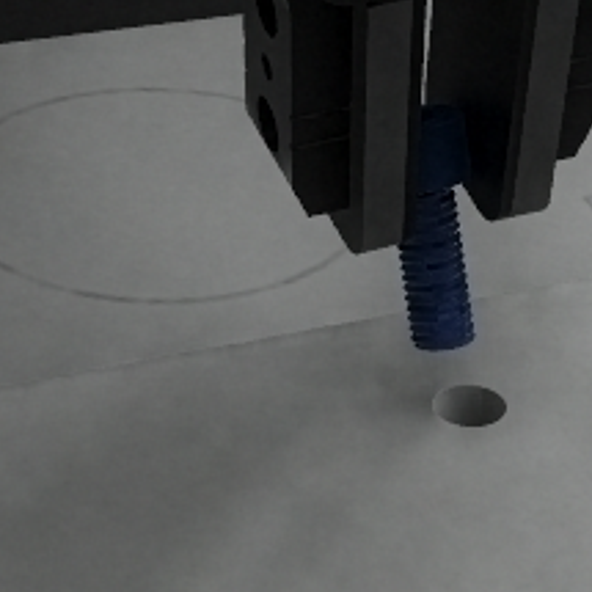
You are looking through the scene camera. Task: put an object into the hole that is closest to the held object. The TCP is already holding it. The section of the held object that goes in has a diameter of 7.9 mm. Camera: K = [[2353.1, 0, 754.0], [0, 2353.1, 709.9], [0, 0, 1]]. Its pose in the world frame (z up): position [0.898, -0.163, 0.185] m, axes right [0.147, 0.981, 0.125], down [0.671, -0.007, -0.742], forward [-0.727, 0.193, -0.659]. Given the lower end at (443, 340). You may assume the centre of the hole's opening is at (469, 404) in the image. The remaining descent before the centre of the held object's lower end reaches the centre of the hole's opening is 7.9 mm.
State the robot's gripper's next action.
Swing the object's back end 10 degrees right and 16 degrees closer to the camera, pivoting on its lower end. Move the object 3.6 mm right and 2.0 mm closer to the camera. Then push it straight in.
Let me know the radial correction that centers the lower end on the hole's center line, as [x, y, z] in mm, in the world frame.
[2.3, 3.4, 0.0]
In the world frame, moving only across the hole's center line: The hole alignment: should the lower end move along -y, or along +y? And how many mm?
3.4 mm +y
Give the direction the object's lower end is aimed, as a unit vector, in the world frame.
[0.28, 0.16, -0.95]
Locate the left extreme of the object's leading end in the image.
(411, 344)
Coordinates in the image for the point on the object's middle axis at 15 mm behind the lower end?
(426, 222)
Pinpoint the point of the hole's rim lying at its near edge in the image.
(468, 425)
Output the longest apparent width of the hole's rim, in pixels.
72
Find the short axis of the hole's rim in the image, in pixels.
41
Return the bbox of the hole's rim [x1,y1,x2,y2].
[433, 384, 505, 425]
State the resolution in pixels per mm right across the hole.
8.0
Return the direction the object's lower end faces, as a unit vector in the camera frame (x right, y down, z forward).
[0.08, 0.89, 0.45]
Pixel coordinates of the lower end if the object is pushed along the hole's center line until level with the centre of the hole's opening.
(441, 393)
